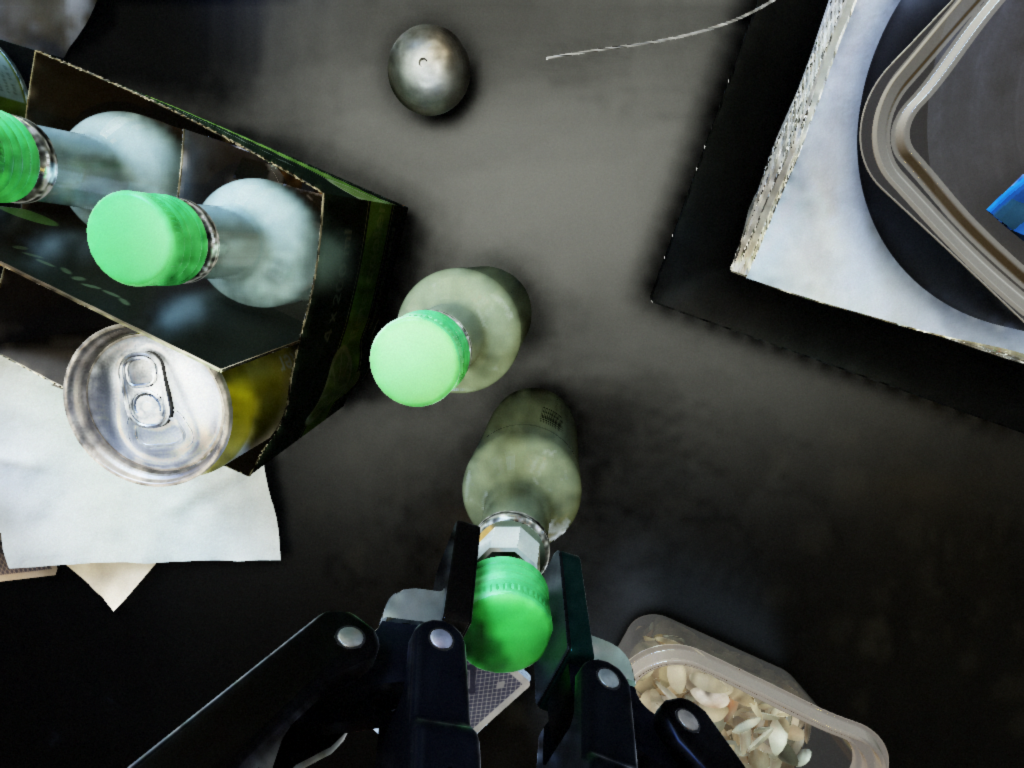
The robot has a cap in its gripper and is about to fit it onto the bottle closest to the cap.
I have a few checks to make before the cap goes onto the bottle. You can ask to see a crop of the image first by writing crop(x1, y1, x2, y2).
crop(460, 520, 600, 660)
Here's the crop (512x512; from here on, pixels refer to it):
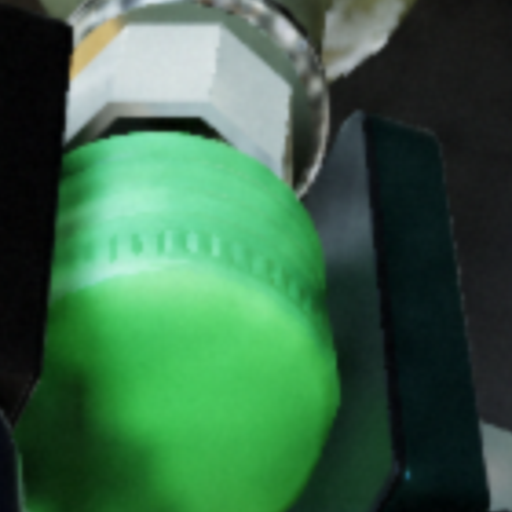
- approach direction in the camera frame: [0.09, -0.20, 0.98]
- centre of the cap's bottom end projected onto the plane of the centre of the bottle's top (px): x=162, y=210
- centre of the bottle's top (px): x=163, y=212
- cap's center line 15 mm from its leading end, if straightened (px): x=129, y=383
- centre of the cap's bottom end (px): x=151, y=266
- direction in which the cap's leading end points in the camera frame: [-0.05, -0.30, 0.95]

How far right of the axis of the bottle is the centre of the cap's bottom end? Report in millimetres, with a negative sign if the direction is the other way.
-0.1
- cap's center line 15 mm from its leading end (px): x=159, y=401

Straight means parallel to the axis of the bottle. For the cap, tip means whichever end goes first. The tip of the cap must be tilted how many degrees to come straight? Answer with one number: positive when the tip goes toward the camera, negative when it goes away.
-4°

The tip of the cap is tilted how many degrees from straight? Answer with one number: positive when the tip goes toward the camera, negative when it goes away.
+4°
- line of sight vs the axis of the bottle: 30°

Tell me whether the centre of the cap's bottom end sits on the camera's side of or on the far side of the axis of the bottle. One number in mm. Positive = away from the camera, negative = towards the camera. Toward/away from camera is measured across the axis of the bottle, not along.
-0.1

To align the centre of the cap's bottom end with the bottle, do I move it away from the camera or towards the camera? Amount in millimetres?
away, 0.1 mm
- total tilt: 10°
